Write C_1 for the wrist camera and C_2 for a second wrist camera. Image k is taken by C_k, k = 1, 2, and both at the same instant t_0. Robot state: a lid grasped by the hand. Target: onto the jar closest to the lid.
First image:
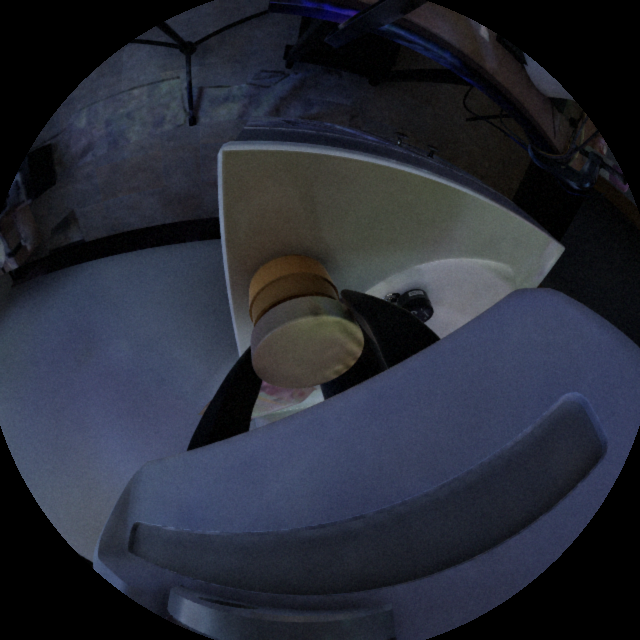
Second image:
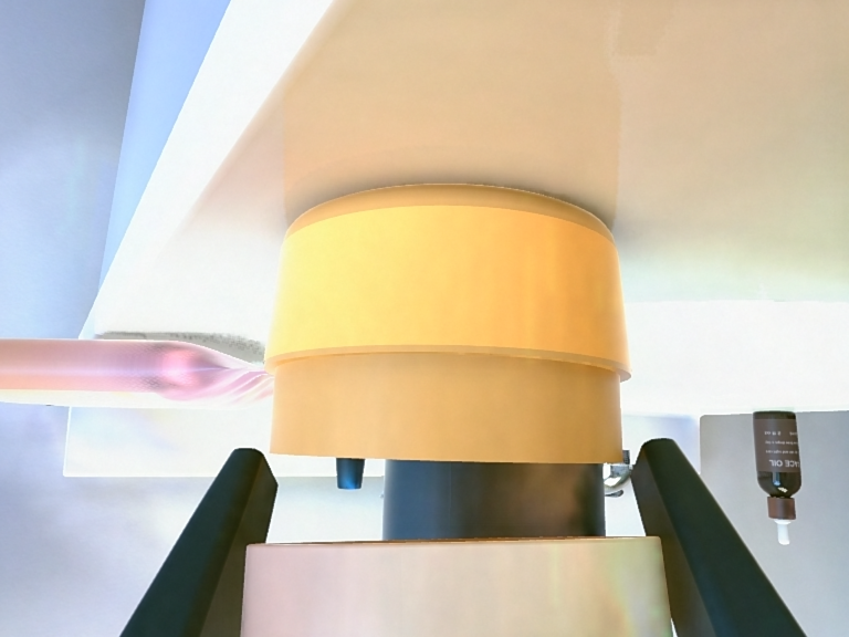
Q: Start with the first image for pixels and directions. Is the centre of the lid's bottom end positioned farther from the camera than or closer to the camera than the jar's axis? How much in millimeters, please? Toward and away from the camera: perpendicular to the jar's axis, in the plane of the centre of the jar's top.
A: closer, 3 mm
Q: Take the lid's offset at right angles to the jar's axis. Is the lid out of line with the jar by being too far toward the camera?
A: Yes
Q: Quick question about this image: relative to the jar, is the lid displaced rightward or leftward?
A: It's displaced rightward.
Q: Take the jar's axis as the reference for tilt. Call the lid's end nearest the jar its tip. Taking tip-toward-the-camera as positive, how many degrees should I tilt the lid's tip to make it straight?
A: 8.0 degrees
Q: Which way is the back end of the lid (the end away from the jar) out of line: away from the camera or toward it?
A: Toward it
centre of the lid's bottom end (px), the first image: [304, 339]
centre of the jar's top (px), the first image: [299, 324]
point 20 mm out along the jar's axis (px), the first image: [305, 347]
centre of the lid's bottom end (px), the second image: [451, 540]
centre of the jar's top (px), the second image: [444, 456]
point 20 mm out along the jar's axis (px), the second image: [442, 567]
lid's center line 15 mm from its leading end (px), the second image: [454, 630]
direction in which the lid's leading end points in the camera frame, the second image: [-0.02, -0.95, 0.33]
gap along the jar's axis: 15 mm
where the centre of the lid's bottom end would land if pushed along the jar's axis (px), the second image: [452, 457]
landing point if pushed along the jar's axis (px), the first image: [299, 322]
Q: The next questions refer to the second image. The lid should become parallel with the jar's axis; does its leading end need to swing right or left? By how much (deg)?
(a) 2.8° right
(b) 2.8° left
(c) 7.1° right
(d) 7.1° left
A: a
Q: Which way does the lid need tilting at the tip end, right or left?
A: Right
